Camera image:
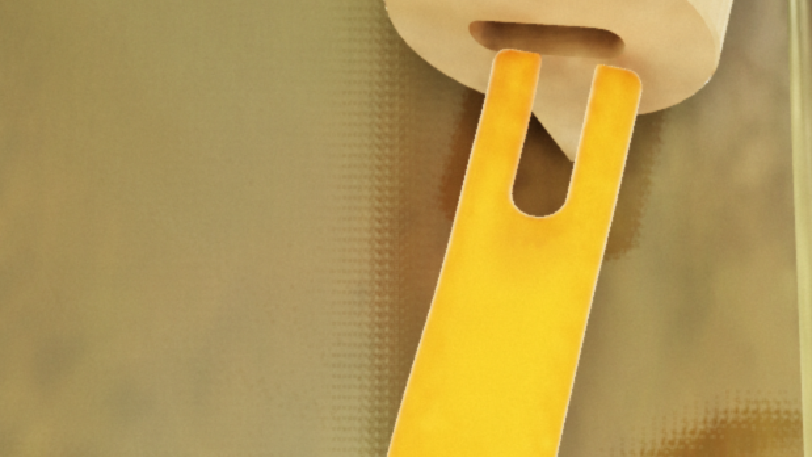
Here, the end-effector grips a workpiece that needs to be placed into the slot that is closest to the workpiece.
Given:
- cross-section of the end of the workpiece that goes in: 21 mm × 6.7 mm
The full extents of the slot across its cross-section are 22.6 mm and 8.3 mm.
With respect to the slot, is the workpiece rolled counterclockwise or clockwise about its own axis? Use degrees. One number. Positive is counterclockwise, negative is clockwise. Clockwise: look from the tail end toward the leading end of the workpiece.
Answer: -14

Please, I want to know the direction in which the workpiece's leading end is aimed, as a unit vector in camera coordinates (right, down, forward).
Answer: [0.24, -0.93, 0.28]

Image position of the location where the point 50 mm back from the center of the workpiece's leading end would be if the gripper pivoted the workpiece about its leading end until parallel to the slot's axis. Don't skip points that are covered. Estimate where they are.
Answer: (483, 411)

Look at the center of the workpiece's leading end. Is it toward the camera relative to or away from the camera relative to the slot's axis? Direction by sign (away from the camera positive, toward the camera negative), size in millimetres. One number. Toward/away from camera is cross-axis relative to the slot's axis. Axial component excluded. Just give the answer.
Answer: +0.1

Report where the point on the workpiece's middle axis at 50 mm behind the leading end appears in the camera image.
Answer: (488, 400)

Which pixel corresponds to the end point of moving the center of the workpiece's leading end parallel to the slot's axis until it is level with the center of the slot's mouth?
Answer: (574, 47)

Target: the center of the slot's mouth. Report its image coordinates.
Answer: (545, 40)

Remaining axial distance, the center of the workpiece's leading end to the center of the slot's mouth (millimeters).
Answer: 2.7 mm

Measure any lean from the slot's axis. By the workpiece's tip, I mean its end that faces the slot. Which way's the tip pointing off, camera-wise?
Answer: Away from the camera.

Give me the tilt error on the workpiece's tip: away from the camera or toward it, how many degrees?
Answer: Away from the camera, 9°

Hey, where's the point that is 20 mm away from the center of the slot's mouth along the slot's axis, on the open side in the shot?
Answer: (511, 173)

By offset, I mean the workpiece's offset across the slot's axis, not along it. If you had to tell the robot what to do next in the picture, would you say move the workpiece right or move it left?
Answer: I'd say move it left.

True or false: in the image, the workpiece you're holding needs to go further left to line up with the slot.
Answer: True
